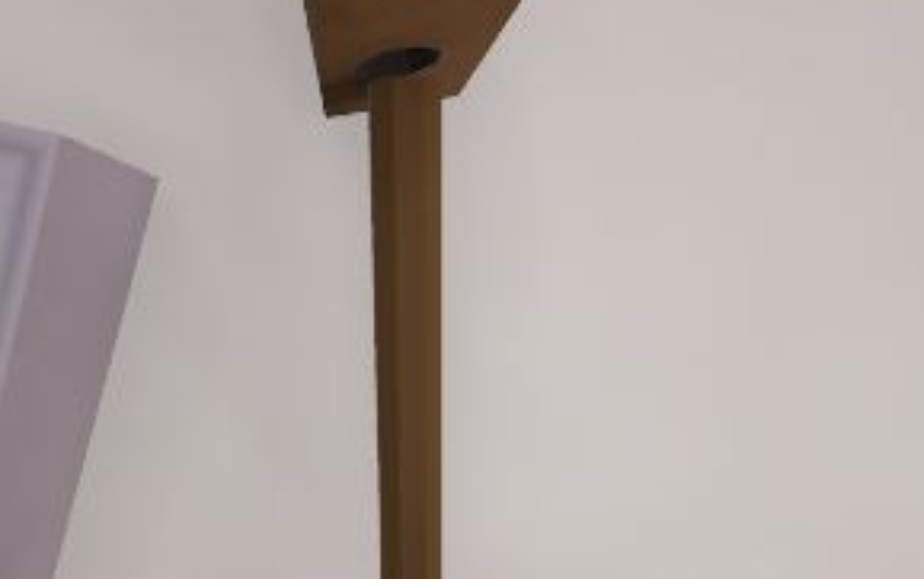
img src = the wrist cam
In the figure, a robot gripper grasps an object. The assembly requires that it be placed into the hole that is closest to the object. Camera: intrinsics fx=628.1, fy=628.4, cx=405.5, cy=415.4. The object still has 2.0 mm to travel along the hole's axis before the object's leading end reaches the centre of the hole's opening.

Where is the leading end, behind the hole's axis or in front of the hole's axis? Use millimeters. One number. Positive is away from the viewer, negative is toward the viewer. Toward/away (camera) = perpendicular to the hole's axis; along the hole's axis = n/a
2
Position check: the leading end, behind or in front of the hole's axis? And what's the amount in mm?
Behind, 2 mm
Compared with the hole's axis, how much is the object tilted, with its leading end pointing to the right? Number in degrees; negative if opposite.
9
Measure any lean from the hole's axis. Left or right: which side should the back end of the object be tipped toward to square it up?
Right
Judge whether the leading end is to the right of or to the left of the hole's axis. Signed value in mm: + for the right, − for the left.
0
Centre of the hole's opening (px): (398, 64)
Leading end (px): (404, 85)
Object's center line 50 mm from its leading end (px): (409, 483)
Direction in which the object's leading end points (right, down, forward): [-0.01, -0.97, -0.24]
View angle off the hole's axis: 74°
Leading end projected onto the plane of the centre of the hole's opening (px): (401, 67)
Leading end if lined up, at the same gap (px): (401, 82)
